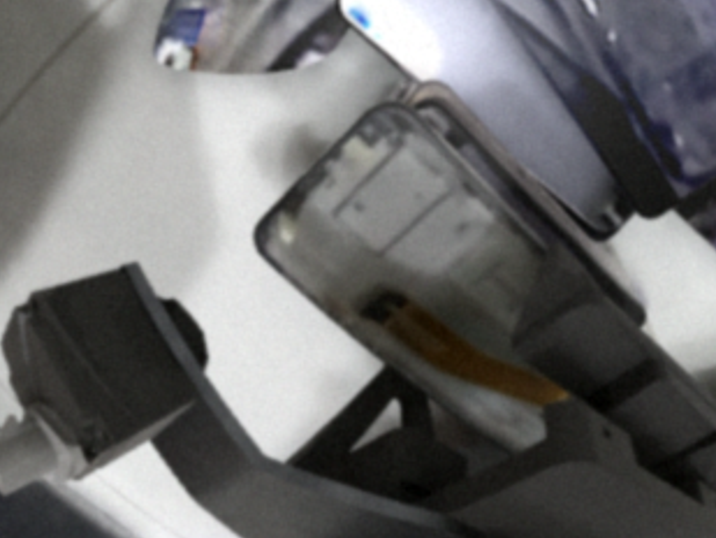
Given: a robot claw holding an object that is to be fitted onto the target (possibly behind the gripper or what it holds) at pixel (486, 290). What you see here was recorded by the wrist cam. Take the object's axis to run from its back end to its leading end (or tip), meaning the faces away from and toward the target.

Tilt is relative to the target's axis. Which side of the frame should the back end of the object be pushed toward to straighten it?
Right
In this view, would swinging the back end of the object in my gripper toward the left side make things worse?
Yes
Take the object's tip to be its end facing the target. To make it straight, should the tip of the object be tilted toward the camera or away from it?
The tip should be tilted 4° toward the camera.
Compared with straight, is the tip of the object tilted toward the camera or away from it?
The tip is tilted 4° away from the camera.
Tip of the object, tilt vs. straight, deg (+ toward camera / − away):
-4°
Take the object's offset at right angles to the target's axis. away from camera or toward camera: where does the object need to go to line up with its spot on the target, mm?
toward camera, 4.2 mm
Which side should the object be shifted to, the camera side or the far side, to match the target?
The camera side, 4.2 mm.
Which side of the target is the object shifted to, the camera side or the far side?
The far side, 4.2 mm.
